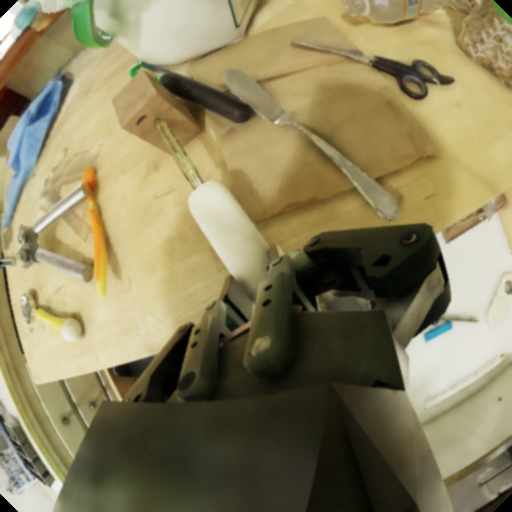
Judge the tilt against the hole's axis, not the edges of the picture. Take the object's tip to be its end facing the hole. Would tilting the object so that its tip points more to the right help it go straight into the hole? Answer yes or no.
yes

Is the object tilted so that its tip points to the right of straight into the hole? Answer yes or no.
no

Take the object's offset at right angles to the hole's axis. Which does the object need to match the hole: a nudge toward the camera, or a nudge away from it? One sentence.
It needs a nudge toward the camera.

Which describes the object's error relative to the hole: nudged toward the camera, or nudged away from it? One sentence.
It's nudged away from the camera.

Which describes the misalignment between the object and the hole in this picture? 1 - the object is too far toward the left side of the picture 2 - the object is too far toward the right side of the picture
2

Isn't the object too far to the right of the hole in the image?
Yes

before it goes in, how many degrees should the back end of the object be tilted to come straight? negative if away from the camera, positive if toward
+11°

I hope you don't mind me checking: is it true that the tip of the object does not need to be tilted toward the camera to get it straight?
Yes

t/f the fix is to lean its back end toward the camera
true
